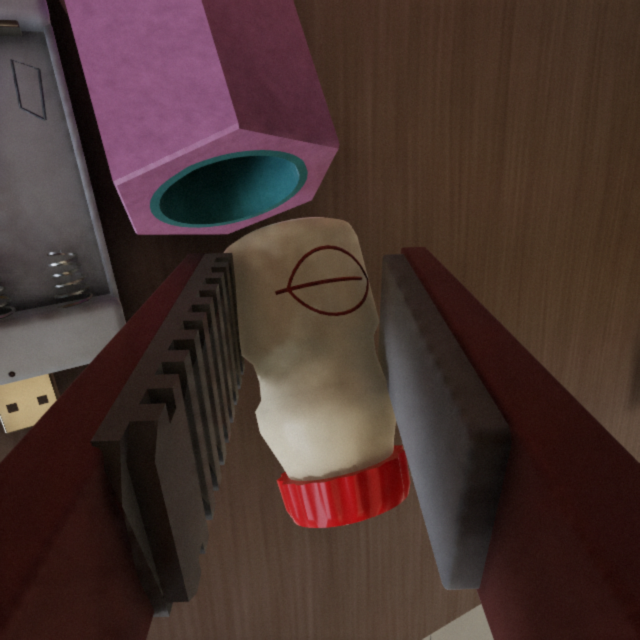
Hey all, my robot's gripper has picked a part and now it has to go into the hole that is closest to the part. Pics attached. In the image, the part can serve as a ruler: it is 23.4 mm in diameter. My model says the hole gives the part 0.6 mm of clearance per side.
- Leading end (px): (286, 239)
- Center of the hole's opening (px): (232, 194)
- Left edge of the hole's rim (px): (161, 213)
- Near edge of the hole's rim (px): (218, 161)
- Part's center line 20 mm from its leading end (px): (314, 354)
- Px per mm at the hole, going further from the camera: 2.4
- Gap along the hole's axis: 10.4 mm
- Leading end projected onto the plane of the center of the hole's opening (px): (269, 182)
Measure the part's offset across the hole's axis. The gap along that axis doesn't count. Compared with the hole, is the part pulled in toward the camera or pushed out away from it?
Pulled in
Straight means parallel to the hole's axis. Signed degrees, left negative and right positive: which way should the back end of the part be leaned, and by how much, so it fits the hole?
+3°
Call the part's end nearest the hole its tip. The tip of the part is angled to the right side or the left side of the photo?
It is angled to the right side.
